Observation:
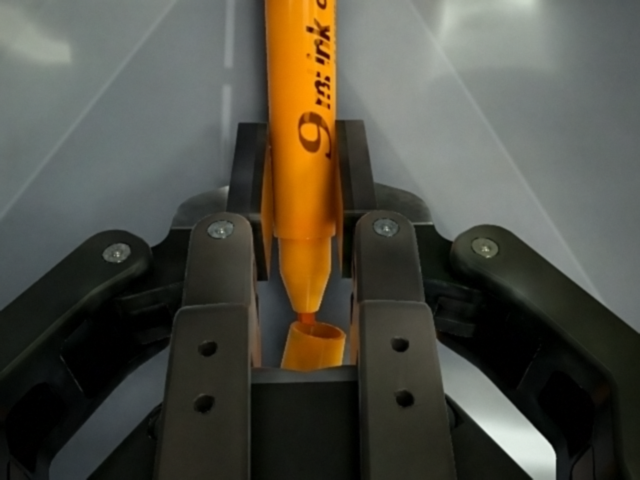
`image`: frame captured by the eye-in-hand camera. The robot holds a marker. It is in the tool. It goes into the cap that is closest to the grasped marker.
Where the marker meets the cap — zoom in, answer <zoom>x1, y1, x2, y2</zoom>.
<zoom>210, 180, 380, 350</zoom>
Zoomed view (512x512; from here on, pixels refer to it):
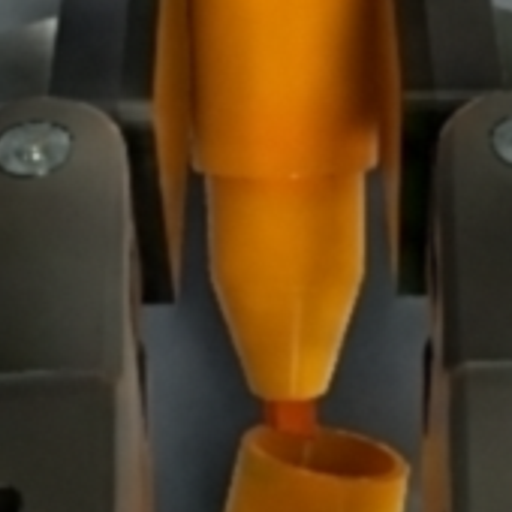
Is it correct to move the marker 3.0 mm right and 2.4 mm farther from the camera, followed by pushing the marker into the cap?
Not yet. Swing the marker's back end 11° right, pivoting on its leading end. Then make that move, and slide it straight in.
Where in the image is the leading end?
(294, 441)
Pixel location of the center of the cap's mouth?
(325, 451)
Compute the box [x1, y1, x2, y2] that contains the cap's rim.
[255, 426, 397, 477]
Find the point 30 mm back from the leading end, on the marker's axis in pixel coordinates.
(289, 121)
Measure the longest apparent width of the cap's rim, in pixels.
144 px
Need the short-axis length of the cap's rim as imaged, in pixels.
43 px
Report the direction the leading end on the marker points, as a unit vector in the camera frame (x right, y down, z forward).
[0.01, 0.99, 0.15]
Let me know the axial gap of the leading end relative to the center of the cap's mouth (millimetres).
1.1 mm
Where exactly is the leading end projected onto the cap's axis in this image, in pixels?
(327, 440)
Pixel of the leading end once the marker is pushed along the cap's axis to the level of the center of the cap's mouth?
(292, 452)
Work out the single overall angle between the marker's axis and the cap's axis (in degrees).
11°
